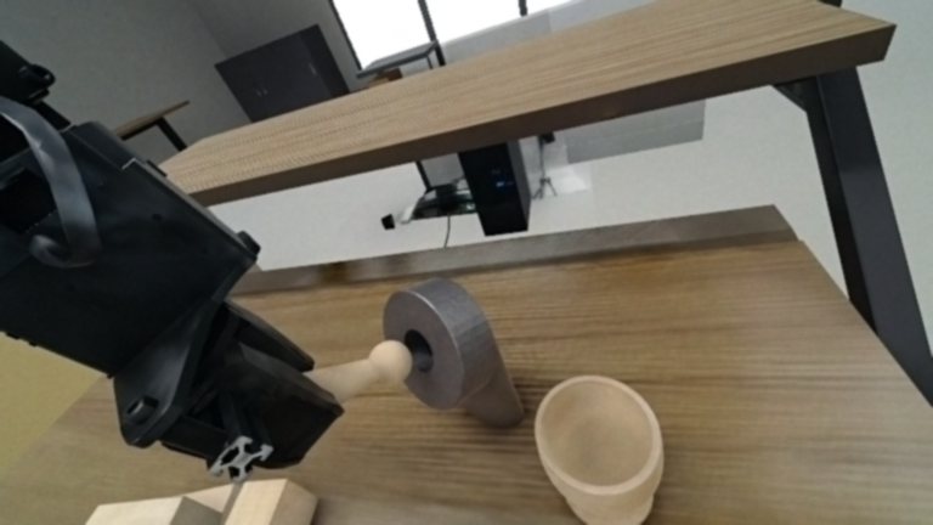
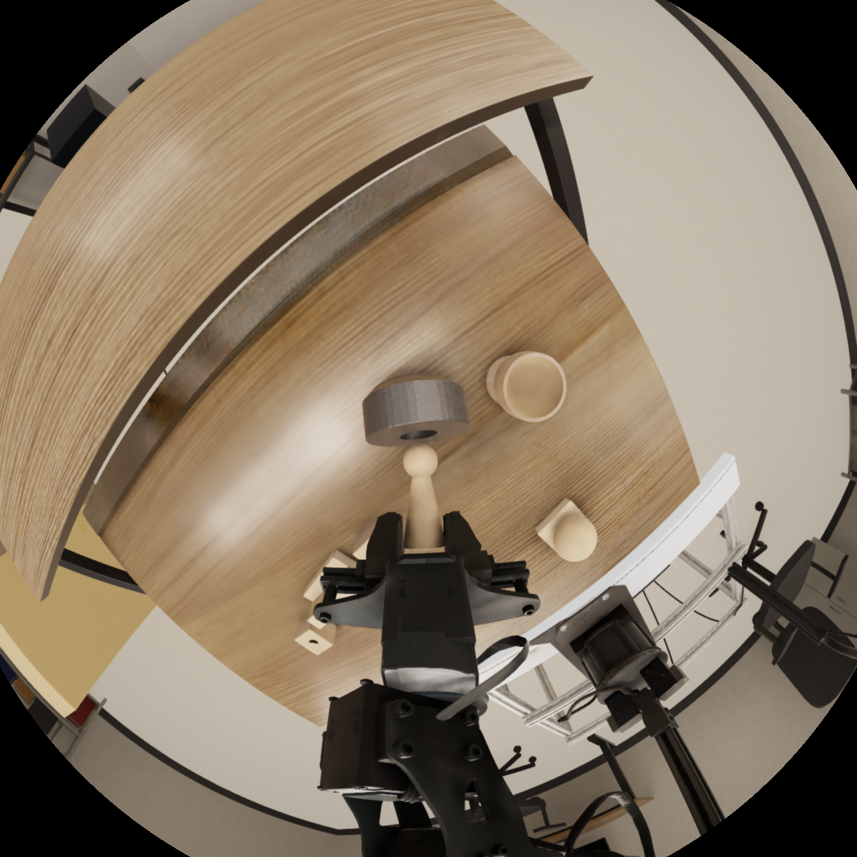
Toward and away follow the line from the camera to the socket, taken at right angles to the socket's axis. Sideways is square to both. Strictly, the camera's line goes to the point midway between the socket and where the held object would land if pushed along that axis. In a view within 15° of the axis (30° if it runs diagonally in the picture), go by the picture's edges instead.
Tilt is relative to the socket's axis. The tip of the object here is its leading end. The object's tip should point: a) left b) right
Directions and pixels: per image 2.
a
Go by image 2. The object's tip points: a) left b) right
b
